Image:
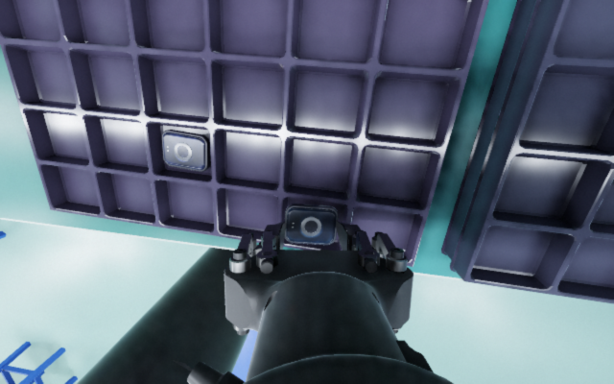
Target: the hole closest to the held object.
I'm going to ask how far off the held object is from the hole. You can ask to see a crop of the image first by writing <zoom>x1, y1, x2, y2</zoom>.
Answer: <zoom>250, 140, 400, 290</zoom>
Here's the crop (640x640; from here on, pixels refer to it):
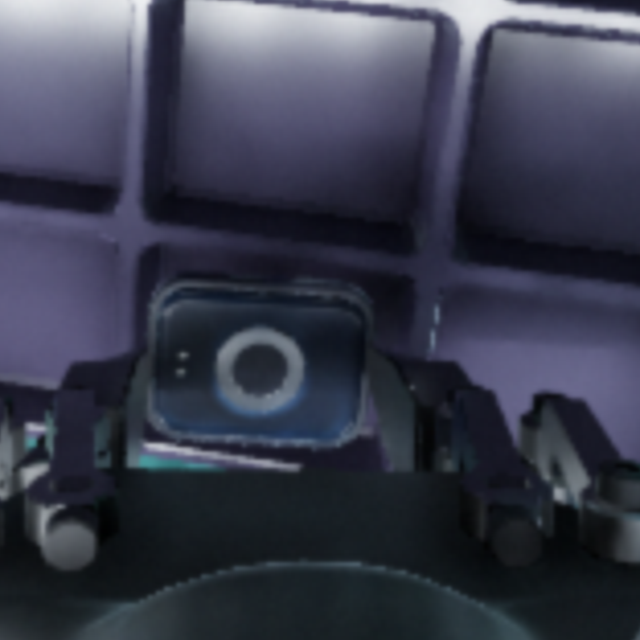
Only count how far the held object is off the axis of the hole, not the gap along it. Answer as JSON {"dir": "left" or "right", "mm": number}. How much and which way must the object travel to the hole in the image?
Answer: {"dir": "right", "mm": 2.5}
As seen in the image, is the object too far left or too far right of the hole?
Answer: Too far left
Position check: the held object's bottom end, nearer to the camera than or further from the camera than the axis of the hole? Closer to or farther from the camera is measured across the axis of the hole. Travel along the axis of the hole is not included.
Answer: Nearer
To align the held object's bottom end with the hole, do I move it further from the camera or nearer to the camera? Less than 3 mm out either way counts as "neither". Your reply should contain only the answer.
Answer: Further
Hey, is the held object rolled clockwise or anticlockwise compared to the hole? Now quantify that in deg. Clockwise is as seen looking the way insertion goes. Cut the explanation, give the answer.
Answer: Anticlockwise, 1°
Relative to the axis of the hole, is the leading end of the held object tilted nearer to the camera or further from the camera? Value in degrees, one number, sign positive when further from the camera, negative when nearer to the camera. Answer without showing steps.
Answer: 8
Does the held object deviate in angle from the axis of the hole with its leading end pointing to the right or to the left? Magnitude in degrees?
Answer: Left, 8°
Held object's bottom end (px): (258, 353)
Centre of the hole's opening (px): (266, 363)
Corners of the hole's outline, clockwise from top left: (136, 238), (422, 276), (389, 483), (125, 442)
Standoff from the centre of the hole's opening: 0.0097 m
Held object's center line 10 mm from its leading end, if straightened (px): (252, 373)
